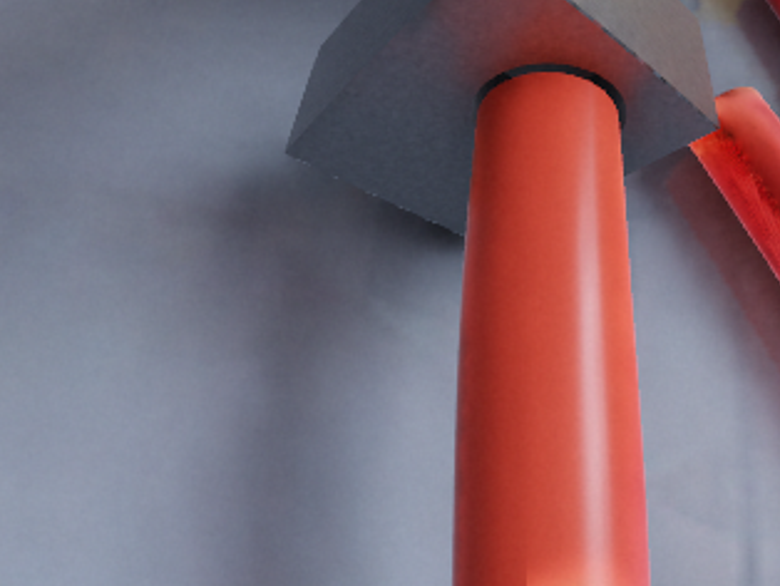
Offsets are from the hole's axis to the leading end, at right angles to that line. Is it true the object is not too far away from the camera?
Yes

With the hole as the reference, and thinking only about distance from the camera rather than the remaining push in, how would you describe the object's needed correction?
Further from the camera

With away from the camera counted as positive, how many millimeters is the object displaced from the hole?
-3 mm
